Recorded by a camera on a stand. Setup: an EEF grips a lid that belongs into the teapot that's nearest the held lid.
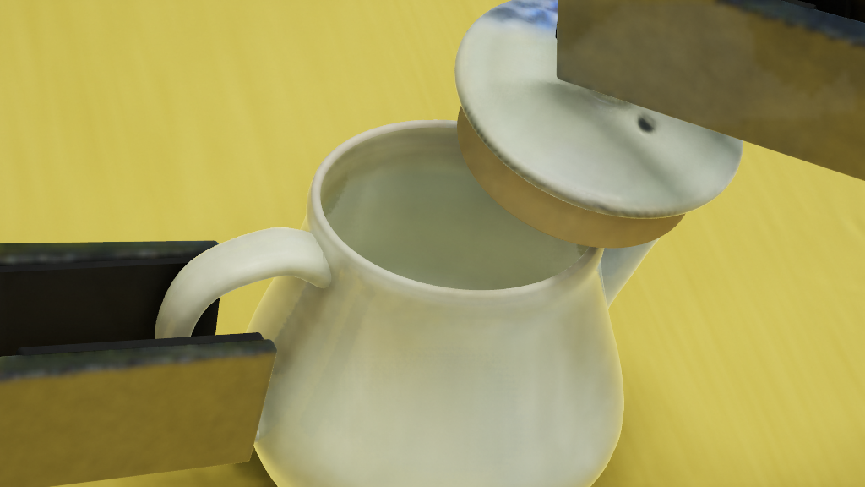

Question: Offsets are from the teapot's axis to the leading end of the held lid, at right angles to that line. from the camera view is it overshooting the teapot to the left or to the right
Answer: to the right

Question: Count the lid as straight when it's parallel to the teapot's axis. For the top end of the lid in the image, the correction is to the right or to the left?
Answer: left

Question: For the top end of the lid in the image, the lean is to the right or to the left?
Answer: right

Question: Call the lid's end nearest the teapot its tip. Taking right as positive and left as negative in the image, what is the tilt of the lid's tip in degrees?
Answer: -11°

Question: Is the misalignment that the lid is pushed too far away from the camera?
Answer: Yes

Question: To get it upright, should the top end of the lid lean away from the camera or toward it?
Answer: away

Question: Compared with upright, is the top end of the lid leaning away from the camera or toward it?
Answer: toward

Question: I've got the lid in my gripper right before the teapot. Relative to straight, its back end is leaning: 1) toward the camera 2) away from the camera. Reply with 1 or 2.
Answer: 1
